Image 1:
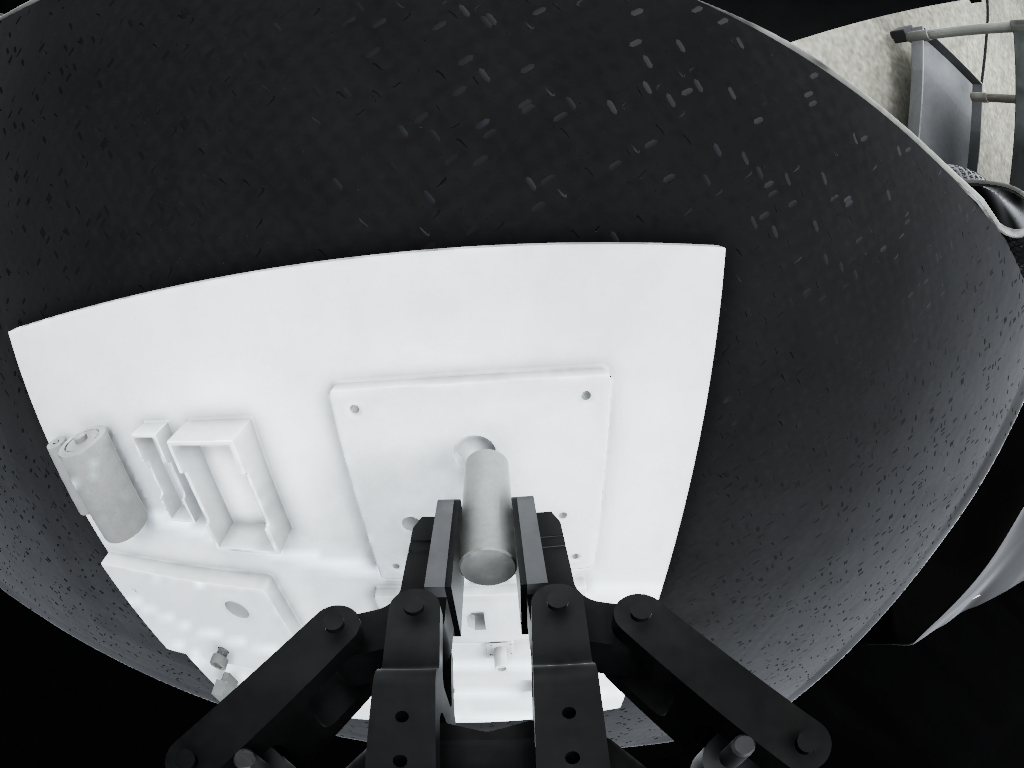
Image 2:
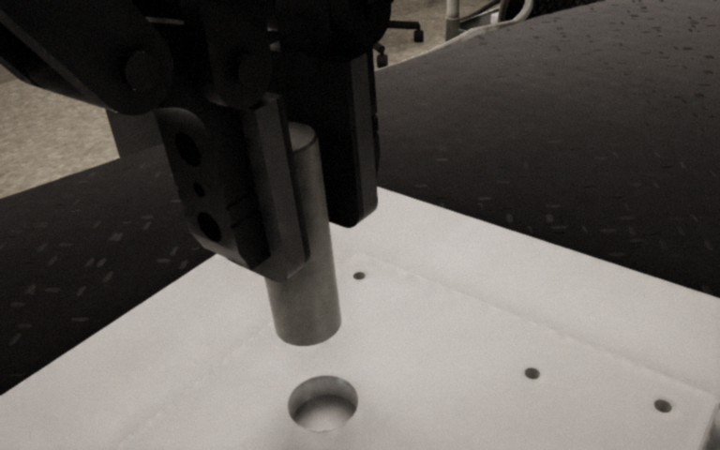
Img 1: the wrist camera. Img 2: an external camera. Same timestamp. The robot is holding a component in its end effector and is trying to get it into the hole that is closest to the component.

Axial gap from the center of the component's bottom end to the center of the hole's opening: 18 mm
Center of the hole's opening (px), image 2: [322, 401]
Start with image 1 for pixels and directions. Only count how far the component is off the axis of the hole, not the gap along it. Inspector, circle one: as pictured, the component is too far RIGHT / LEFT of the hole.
Right
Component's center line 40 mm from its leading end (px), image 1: [487, 544]
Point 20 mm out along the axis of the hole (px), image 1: [474, 484]
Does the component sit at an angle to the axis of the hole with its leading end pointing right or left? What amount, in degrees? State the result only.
Right, 1°
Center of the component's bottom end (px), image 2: [308, 324]
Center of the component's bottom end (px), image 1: [486, 466]
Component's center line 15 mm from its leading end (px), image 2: [300, 274]
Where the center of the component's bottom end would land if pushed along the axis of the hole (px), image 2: [316, 377]
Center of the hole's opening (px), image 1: [474, 453]
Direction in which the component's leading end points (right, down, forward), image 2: [0.08, 0.83, 0.55]
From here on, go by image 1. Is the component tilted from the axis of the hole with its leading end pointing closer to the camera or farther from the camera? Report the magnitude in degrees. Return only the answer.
Farther, 1°
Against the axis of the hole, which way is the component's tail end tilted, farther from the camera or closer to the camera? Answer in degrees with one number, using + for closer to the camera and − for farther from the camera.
1
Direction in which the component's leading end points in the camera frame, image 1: [-0.05, -0.41, 0.91]
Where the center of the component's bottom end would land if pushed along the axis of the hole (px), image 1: [486, 439]
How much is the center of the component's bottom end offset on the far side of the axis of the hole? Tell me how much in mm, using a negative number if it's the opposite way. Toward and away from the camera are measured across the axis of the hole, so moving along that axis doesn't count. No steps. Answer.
-7
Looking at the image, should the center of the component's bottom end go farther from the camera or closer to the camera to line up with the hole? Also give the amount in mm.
Farther, 7 mm
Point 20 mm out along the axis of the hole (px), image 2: [314, 342]
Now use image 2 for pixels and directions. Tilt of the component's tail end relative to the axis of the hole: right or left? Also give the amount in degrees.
Left, 1°
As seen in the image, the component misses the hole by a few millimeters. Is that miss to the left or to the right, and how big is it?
To the left, 1 mm
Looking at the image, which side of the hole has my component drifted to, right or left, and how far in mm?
Left, 1 mm
